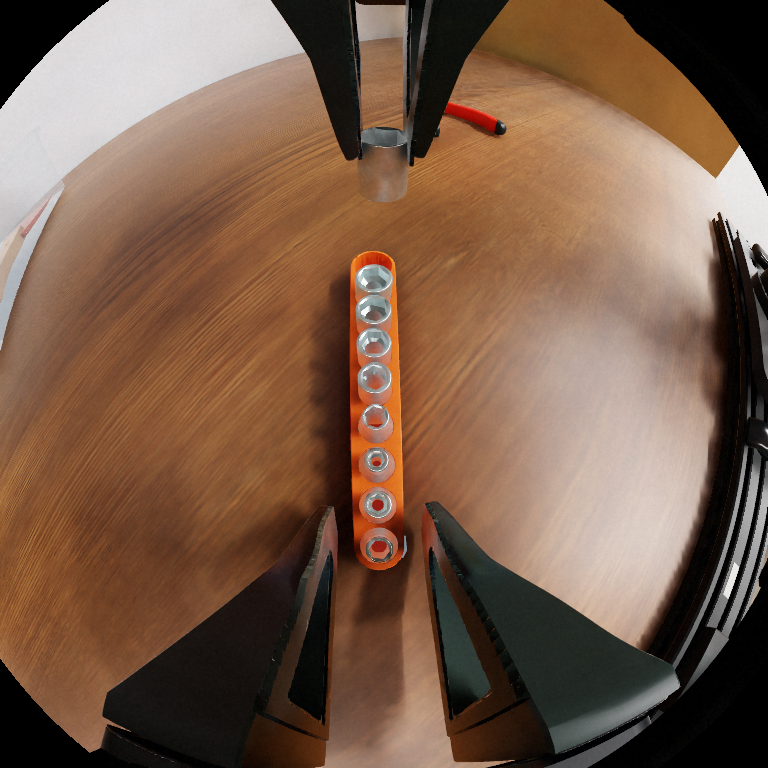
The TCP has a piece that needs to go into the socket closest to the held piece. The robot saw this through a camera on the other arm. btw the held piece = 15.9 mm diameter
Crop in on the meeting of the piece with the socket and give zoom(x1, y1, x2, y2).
zoom(290, 70, 520, 300)
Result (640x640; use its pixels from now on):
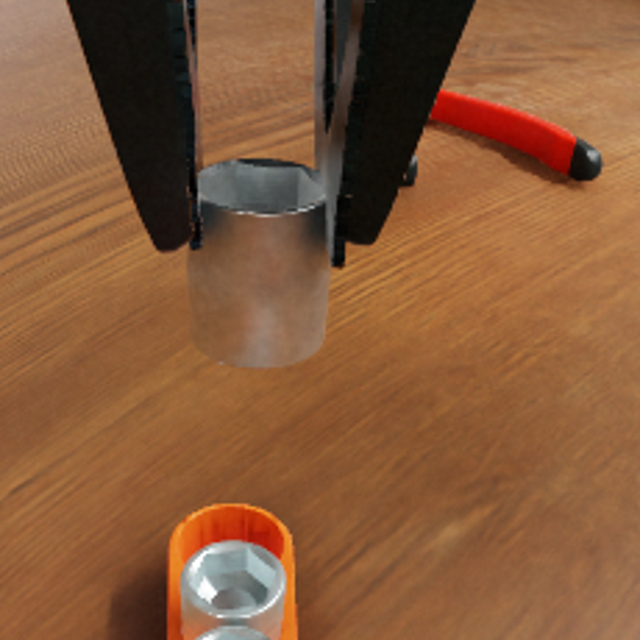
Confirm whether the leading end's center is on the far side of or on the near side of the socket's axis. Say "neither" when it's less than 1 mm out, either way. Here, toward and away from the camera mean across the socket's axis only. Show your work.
Leading end at [257, 334], socket at [230, 542]
Gap along the axis ≈ 39.8 mm
Pushed straight in, it lands at [251, 553]
Its miss has a component of 10.8 px to the near side
Scale that way ≈ 4.78 px/mm
Offset = 10.8 / 4.78 = 2.3 mm
So: near side
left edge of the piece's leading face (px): [189, 334]
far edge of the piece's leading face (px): [256, 300]
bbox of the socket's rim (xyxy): [178, 506, 282, 581]
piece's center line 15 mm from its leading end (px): [260, 226]
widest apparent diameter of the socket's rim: 105 px
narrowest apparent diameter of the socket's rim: 75 px
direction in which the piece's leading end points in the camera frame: [-0.03, 0.37, 0.93]
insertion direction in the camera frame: [-0.02, 0.38, 0.93]
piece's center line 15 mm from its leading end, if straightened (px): [259, 226]
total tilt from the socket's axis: 1 degree
